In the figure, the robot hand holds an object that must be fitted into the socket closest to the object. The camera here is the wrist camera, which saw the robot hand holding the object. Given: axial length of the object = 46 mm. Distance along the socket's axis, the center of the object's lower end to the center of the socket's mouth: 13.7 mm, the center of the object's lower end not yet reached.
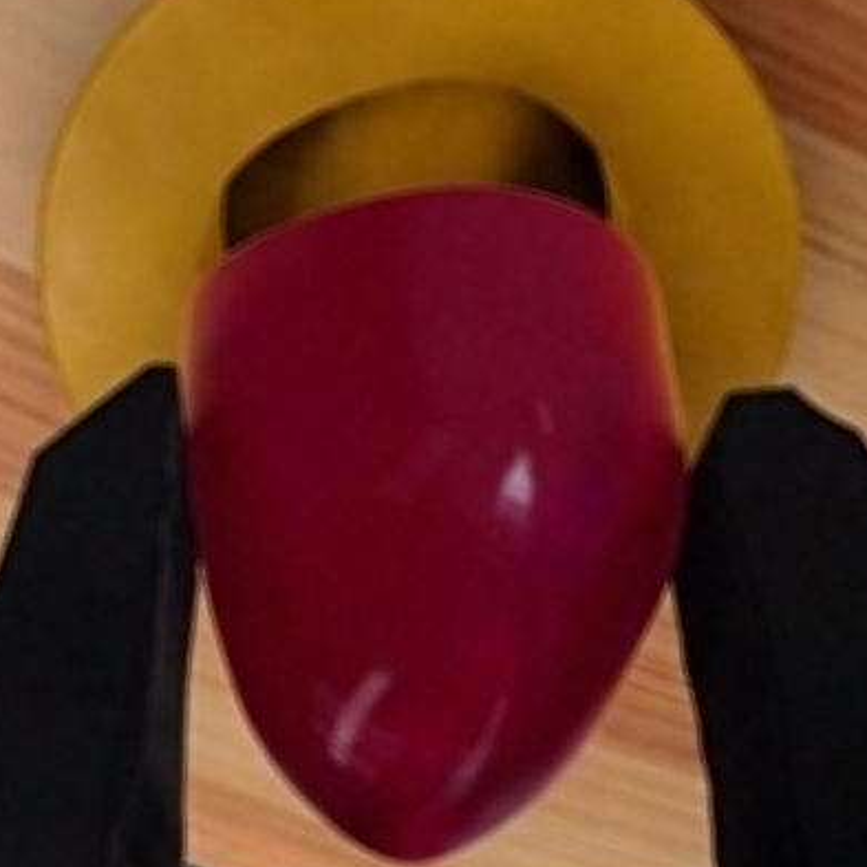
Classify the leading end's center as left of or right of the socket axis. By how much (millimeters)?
0.2 mm right
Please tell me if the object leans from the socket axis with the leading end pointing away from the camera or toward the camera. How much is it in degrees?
32.0 deg toward
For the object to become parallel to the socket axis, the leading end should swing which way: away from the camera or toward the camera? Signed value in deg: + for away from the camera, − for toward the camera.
32.0
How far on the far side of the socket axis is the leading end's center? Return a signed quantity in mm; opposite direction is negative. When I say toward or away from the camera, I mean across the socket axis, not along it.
0.3
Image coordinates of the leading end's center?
(425,339)
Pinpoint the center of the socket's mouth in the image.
(420,286)
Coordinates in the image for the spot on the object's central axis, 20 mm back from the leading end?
(436,535)
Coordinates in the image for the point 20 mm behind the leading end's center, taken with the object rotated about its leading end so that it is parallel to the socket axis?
(431,433)
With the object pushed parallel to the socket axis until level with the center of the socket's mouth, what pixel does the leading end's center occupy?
(423,289)
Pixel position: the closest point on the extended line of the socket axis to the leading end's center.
(423,336)
